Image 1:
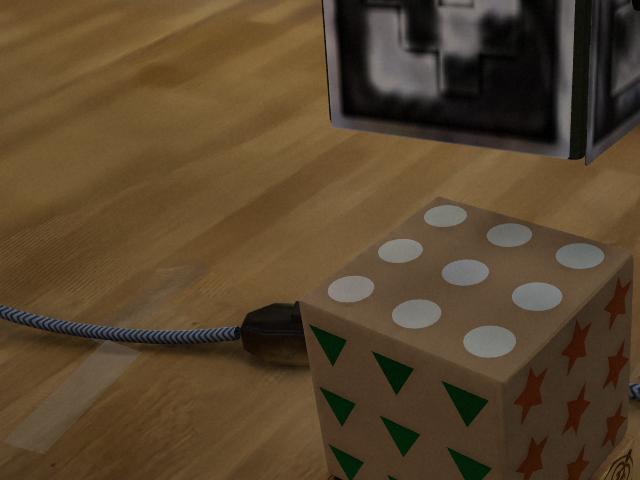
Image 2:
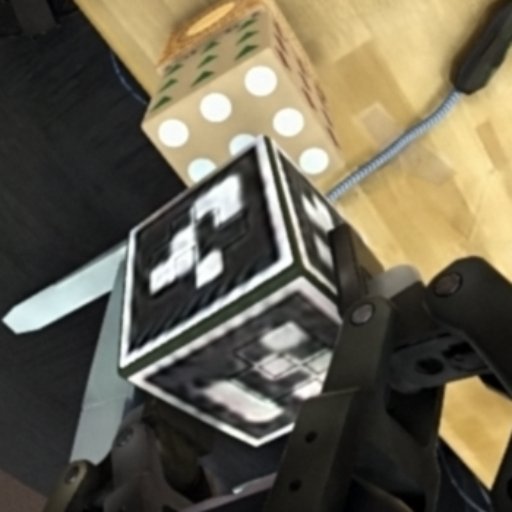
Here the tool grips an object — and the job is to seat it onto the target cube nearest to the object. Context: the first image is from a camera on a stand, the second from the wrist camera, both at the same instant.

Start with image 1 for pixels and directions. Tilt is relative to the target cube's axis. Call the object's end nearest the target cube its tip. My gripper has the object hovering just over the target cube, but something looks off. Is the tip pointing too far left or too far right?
Too far left.
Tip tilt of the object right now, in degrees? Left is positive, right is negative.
+2°
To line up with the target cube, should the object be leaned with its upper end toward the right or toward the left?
Its upper end should be leaned toward the left.
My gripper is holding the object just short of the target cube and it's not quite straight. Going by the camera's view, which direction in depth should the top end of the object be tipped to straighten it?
Toward the camera
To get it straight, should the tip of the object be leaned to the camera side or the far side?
Lean it 7° to the far side.
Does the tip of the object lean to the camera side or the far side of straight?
It leans to the camera side, by 7°.
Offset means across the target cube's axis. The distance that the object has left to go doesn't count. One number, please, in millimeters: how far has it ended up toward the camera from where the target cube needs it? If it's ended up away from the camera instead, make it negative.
-5.3 mm
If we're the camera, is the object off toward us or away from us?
away from us
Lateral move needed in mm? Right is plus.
-11.1 mm
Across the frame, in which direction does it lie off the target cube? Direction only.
right
